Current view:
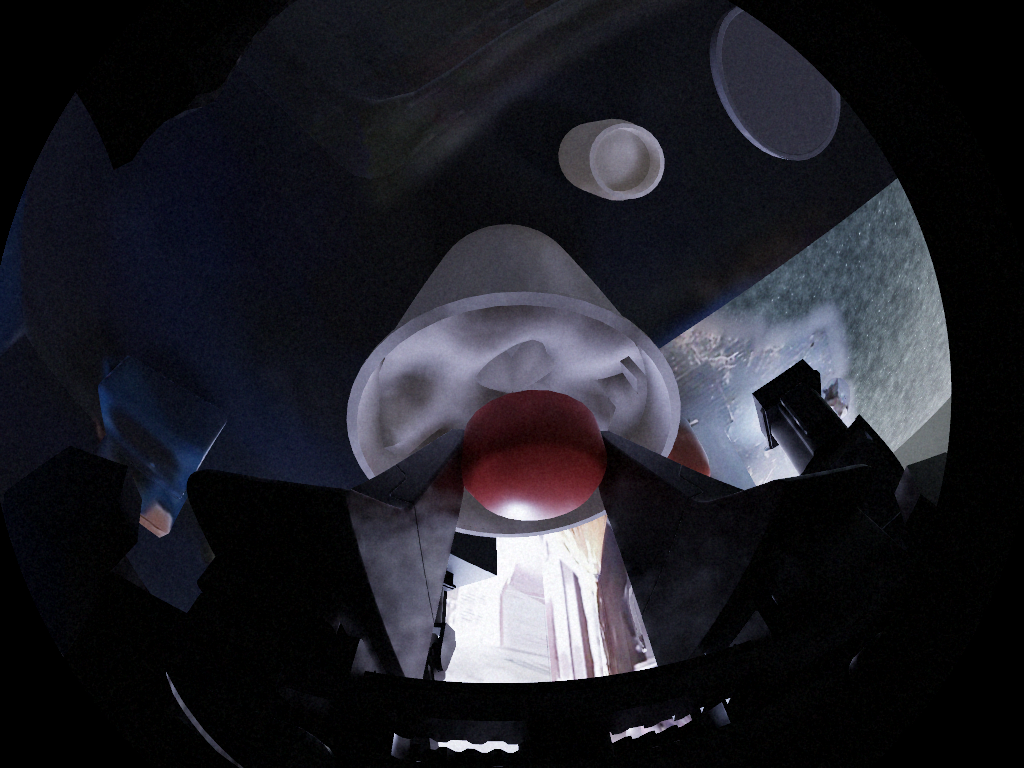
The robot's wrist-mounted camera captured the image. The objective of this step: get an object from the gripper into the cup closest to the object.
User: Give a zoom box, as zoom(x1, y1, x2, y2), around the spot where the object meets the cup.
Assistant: zoom(300, 150, 910, 760)
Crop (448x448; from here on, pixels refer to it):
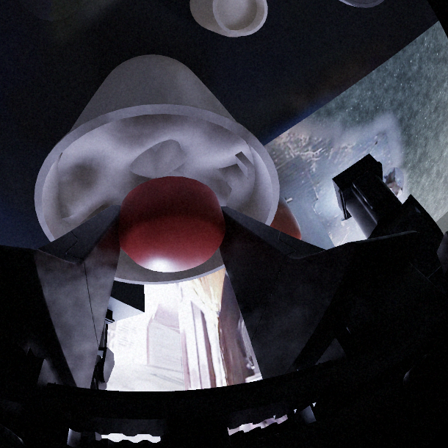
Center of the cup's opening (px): (158, 223)
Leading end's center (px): (170, 215)
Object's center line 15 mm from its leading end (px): (172, 244)
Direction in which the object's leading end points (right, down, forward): [-0.03, -0.61, 0.79]
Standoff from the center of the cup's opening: 0.4 cm
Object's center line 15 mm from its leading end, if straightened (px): (173, 244)
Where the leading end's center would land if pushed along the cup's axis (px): (169, 209)
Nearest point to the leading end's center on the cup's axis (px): (159, 229)
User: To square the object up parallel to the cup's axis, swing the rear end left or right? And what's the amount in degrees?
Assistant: Right, 1 degree
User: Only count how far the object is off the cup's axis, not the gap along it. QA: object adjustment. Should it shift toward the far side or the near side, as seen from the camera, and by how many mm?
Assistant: Far side, 8 mm
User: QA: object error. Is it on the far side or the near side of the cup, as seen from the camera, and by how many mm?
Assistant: Near side, 8 mm
